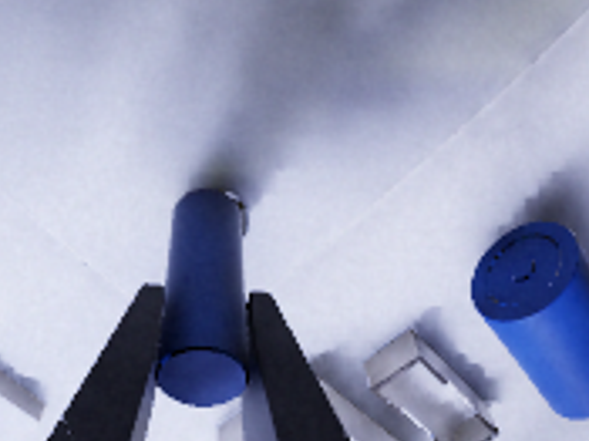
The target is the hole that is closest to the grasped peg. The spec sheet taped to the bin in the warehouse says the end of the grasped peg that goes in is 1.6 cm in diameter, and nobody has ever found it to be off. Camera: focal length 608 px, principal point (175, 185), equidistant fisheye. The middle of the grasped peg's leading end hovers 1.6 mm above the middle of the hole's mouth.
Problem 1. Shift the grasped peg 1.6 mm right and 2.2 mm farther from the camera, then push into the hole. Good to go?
Not yet. Tilt the grasped peg's tail end 6.0° closer to the camera, pivoting on its leading end. Then make that move, and push it straight in.
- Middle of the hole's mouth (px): (213, 221)
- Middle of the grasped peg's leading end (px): (206, 216)
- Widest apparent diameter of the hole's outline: 71 px
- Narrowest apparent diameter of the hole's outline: 62 px
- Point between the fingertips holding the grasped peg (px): (196, 302)
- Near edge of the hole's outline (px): (214, 189)
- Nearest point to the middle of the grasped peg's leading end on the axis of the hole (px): (213, 225)
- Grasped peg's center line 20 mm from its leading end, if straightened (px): (204, 262)
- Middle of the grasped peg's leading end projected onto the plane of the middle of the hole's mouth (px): (206, 213)
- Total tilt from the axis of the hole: 6.0°
